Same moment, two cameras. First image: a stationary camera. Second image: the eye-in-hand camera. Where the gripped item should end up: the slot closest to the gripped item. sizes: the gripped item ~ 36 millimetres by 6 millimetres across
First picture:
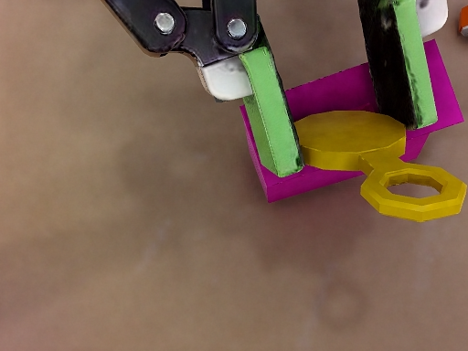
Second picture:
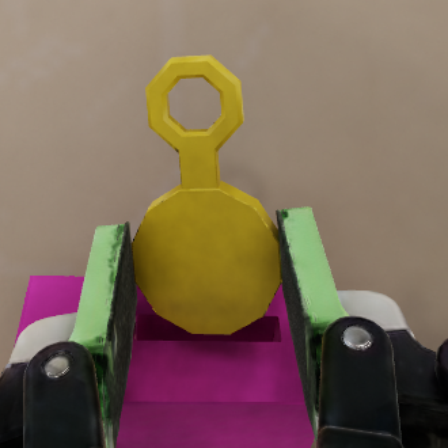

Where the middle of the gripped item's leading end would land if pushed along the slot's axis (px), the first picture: (321, 122)
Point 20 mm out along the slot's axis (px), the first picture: (333, 119)
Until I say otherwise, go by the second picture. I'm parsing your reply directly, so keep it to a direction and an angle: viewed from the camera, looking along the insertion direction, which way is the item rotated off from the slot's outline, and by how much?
clockwise 11°
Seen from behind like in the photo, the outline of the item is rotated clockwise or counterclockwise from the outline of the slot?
clockwise
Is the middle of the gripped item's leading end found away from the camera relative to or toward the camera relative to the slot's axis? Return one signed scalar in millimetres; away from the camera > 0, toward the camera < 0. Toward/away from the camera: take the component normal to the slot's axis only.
-2.1
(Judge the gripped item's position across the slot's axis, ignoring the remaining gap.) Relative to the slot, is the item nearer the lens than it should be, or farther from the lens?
Nearer
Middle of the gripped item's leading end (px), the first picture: (323, 120)
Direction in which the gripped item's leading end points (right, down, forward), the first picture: [-0.23, -0.41, 0.88]
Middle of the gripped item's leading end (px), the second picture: (212, 327)
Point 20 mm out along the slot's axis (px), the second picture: (214, 281)
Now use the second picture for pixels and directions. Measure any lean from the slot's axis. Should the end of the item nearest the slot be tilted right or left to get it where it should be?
left
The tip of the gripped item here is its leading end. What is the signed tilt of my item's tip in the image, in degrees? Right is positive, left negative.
12°
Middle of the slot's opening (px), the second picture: (208, 327)
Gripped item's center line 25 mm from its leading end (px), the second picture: (204, 229)
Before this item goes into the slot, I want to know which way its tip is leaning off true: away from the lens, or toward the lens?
Toward the lens
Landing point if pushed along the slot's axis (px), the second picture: (211, 336)
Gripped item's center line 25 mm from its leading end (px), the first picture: (355, 145)
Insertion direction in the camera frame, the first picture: [0.06, 0.03, 1.00]
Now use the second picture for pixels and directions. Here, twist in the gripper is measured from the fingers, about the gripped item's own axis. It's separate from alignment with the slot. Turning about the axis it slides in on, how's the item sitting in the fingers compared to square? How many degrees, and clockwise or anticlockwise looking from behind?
10 degrees clockwise
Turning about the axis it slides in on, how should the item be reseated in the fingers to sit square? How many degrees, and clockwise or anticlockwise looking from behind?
10 degrees anticlockwise
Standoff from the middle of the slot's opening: 4.1 mm
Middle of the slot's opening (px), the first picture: (325, 127)
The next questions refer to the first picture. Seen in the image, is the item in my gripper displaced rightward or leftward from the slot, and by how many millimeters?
Leftward, 1.4 mm
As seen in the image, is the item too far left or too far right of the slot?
Too far left
